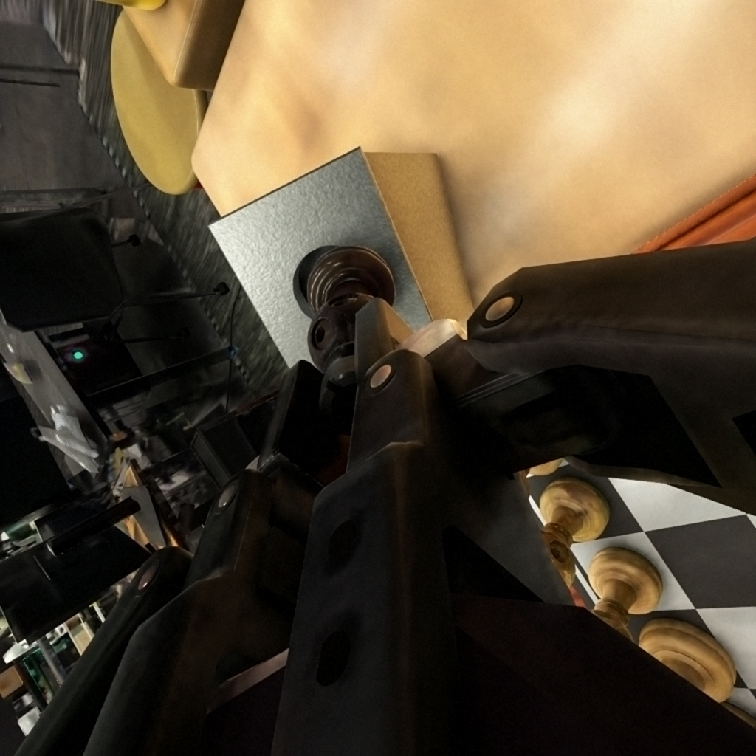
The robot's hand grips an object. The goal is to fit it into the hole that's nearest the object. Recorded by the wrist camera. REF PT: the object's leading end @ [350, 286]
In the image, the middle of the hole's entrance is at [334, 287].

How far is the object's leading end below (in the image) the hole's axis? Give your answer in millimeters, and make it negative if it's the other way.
-2.2
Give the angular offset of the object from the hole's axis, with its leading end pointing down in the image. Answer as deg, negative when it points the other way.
-7
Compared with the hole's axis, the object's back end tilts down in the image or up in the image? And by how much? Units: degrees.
Down, 7 deg
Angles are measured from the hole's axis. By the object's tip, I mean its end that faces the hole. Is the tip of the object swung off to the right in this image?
No.
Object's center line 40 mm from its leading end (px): [354, 332]
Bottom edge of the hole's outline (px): [335, 327]
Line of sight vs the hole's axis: 14 deg
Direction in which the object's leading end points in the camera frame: [-0.08, -0.51, 0.86]
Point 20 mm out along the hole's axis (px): [328, 300]
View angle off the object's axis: 19 deg
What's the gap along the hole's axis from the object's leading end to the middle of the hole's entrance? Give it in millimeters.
Unclear from nearly end-on: about 0 to 12 mm. A look from the side would help.
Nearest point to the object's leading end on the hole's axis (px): [332, 291]
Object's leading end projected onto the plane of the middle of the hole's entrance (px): [351, 282]
